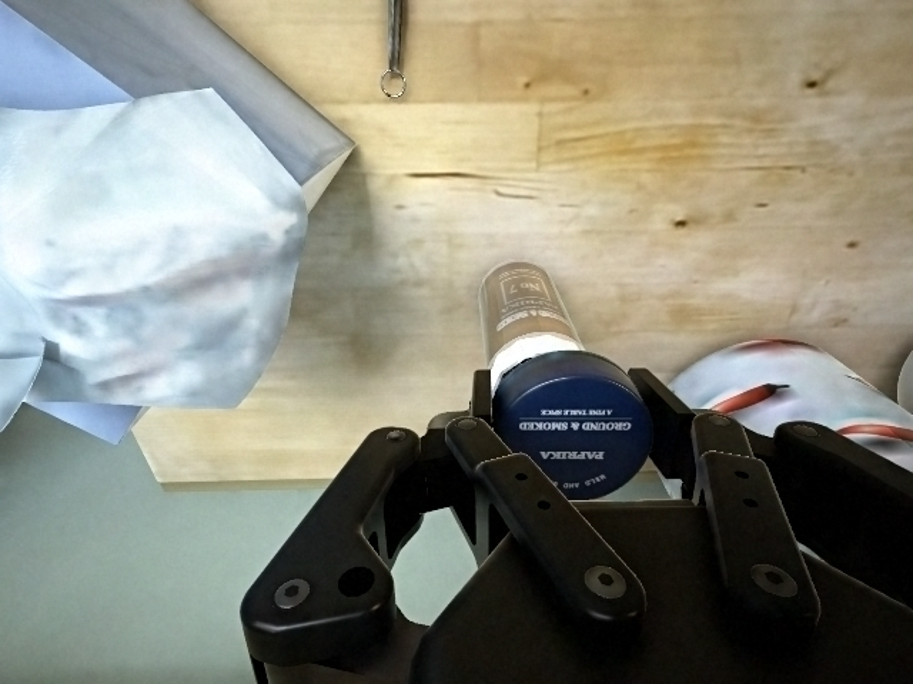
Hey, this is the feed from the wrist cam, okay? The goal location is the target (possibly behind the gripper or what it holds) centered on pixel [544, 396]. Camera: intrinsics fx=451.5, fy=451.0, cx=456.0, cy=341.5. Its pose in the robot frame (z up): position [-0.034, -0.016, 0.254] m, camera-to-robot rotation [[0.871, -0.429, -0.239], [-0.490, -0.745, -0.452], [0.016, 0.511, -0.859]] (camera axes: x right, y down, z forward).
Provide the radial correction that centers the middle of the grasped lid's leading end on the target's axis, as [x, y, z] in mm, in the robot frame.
[-6.7, -12.2, 0.0]
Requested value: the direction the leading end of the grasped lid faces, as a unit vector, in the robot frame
[-0.01, -0.11, -0.99]
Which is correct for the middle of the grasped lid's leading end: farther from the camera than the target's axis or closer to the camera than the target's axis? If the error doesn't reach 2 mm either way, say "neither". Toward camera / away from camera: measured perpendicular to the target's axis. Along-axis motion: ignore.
closer
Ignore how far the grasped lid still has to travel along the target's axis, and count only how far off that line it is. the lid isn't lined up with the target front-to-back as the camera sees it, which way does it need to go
back, away from the camera
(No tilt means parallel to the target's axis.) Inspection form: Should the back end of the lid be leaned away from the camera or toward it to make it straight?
The back end should be leaned 7° away from the camera.
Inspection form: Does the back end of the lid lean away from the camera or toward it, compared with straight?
The back end leans 7° toward the camera.
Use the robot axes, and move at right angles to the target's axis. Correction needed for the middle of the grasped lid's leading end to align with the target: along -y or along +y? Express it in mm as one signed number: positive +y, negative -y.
-12.2
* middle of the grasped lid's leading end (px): (563, 416)
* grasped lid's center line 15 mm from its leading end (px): (572, 442)
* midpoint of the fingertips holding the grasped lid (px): (557, 388)
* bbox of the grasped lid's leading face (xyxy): [489, 350, 639, 474]
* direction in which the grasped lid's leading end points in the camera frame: [0.03, -0.42, 0.91]
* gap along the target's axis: 29.0 mm
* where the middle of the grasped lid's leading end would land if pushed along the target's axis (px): (547, 369)
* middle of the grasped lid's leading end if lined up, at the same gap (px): (559, 445)
